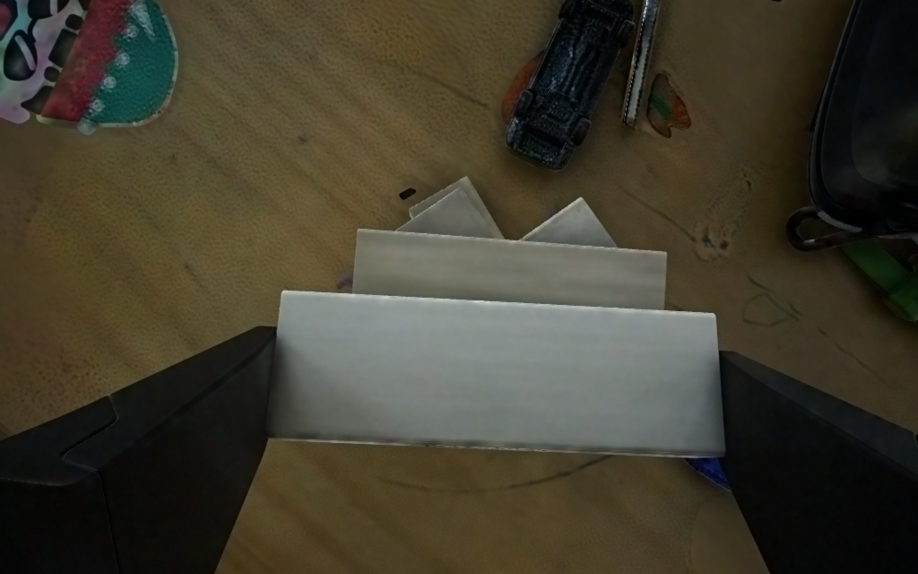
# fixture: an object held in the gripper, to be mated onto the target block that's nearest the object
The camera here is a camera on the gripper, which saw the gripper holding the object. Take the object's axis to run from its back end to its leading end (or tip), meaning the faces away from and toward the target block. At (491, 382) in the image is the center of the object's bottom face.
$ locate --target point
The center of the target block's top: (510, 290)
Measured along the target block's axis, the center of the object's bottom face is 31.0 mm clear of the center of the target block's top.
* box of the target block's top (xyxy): [347, 226, 668, 353]
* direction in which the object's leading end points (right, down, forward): [-0.06, 0.27, 0.96]
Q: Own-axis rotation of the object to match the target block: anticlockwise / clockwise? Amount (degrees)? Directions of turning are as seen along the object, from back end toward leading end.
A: 1° clockwise
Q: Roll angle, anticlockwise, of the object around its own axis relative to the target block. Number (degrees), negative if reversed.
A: 1
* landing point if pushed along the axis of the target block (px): (479, 370)
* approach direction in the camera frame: [-0.04, 0.06, 1.00]
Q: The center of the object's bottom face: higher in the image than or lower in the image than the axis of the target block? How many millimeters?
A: 19 mm lower
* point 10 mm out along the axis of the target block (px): (515, 287)
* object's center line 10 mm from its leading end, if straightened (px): (496, 387)
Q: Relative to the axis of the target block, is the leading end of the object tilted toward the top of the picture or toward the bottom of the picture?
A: down
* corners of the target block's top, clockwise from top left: (356, 226), (668, 250), (663, 353), (347, 331)
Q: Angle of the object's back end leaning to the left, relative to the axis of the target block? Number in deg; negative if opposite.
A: -1
